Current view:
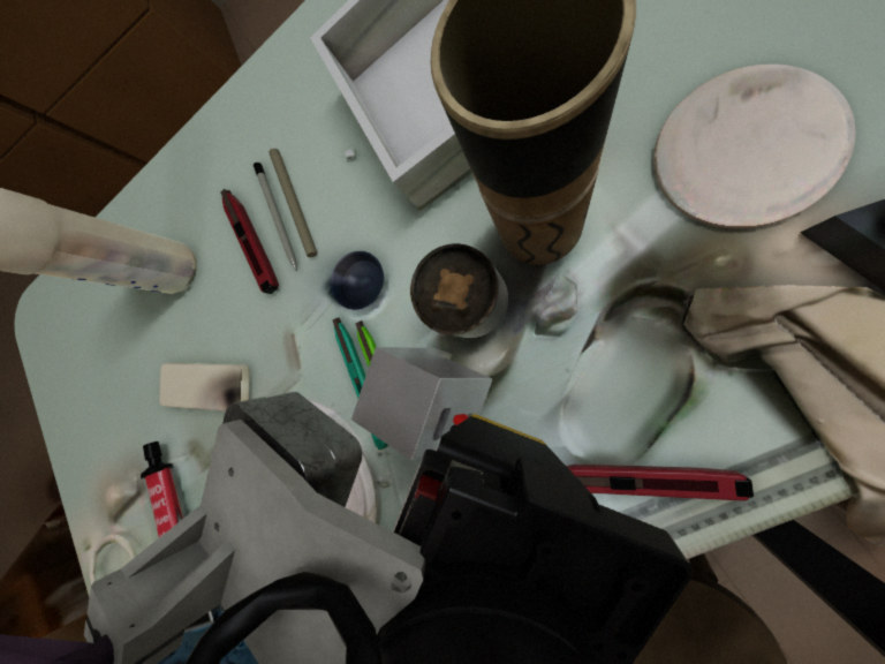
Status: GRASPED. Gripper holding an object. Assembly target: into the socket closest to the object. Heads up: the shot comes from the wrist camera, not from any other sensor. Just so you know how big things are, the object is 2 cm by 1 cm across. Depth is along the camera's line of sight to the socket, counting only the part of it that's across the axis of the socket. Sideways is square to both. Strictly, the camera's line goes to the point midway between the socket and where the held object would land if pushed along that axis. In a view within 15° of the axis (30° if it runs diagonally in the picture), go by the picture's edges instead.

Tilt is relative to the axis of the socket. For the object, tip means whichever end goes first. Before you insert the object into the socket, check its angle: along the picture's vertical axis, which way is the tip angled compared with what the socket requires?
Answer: Up
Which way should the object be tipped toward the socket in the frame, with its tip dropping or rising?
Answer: dropping
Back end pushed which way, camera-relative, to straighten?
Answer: Away from the camera.
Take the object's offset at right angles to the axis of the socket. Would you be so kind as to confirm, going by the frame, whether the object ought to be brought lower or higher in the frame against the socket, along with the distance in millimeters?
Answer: Lower, 2.3 mm
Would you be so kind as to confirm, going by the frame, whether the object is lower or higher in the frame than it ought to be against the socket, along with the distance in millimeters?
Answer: Higher, 2.3 mm
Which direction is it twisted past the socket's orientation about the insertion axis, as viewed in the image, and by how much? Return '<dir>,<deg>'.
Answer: counterclockwise,6
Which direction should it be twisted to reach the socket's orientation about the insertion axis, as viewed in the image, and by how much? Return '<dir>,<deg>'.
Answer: clockwise,6
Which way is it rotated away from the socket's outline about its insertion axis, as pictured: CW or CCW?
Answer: CCW
